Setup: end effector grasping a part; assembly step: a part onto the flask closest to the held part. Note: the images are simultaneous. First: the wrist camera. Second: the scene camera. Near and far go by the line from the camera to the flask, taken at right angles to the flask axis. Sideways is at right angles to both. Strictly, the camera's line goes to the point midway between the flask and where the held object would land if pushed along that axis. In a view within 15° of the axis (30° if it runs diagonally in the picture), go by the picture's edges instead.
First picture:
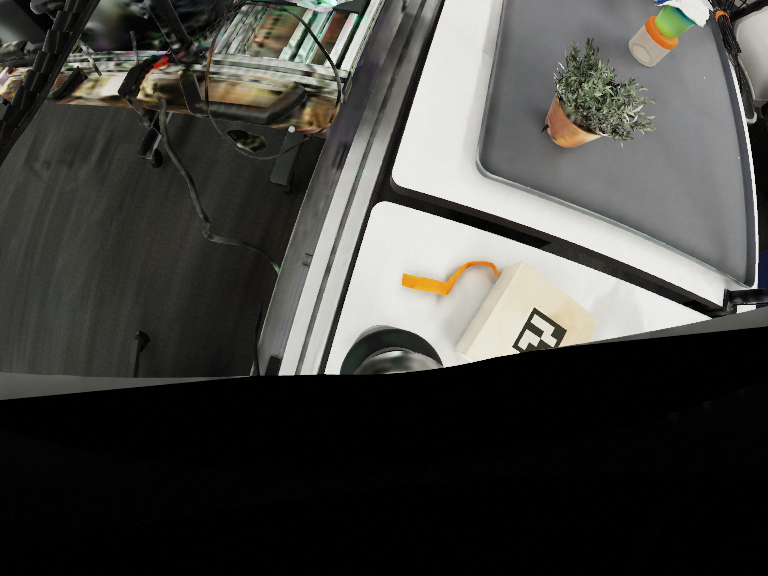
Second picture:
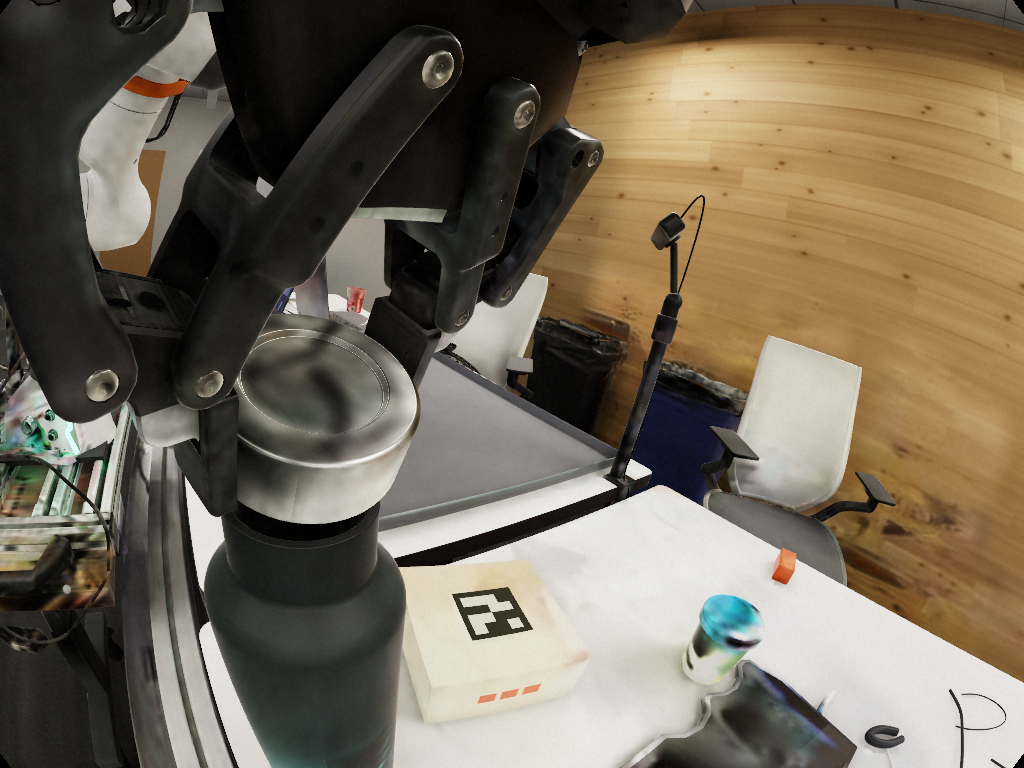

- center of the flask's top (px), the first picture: (397, 393)
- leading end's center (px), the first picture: (400, 400)
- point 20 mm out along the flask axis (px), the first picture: (399, 400)
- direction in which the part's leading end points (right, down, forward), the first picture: [0.03, -0.27, 0.96]
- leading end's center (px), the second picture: (301, 436)
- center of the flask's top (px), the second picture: (299, 493)
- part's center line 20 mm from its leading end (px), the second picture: (313, 380)
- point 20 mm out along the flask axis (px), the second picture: (299, 431)
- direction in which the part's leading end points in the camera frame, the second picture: [-0.44, 0.76, 0.48]
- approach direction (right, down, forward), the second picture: [-0.21, 0.94, 0.28]
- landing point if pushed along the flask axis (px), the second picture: (301, 493)
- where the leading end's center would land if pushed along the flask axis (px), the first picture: (397, 393)
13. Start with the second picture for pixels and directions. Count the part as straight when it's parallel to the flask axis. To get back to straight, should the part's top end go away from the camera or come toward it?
Away
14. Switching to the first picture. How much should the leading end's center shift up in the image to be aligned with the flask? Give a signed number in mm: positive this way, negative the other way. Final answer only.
0.2
